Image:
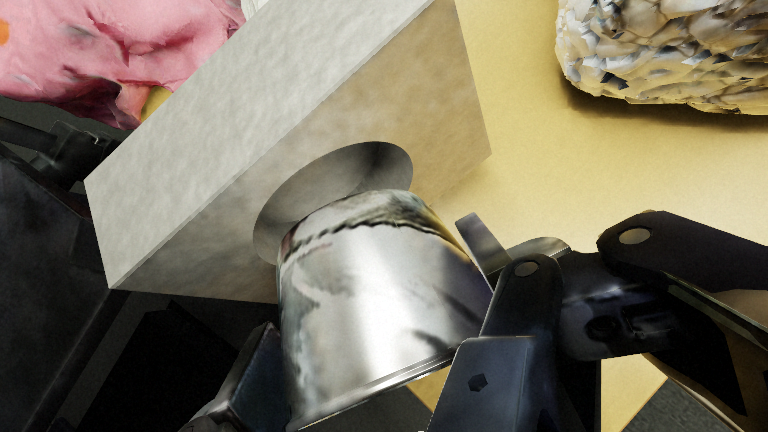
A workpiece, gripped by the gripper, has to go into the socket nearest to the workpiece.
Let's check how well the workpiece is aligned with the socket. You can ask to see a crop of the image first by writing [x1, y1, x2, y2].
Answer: [120, 10, 540, 430]
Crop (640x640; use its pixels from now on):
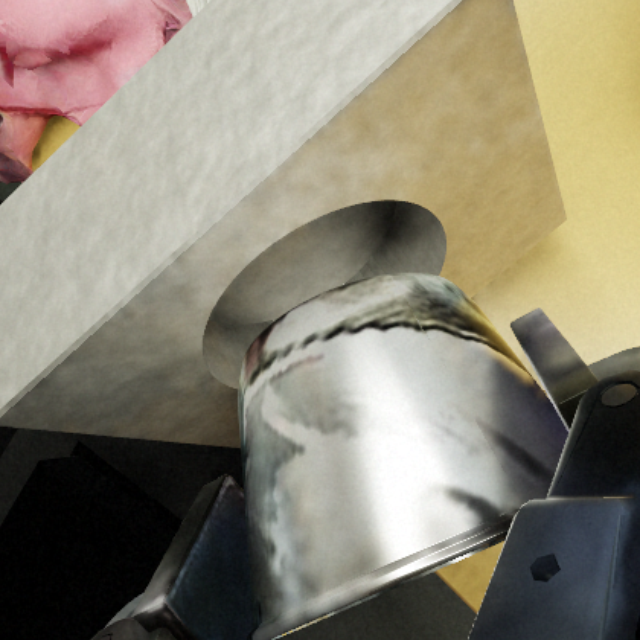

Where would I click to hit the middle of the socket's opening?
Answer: (335, 307)

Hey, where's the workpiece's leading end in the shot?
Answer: (355, 336)

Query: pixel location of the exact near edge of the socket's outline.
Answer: (287, 233)

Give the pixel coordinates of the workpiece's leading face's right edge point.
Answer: (459, 292)

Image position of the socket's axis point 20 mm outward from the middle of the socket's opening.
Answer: (374, 366)

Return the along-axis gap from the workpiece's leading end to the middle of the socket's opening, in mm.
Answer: 10.4

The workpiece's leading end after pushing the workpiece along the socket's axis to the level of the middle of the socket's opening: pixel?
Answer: (335, 306)

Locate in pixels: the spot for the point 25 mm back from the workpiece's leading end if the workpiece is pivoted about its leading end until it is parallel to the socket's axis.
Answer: (408, 417)

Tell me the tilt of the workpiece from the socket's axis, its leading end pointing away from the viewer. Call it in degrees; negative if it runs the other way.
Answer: -2

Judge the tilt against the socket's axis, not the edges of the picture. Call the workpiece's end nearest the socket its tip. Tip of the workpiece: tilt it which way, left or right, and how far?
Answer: 11° to the left

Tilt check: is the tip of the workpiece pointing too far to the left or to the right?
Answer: right
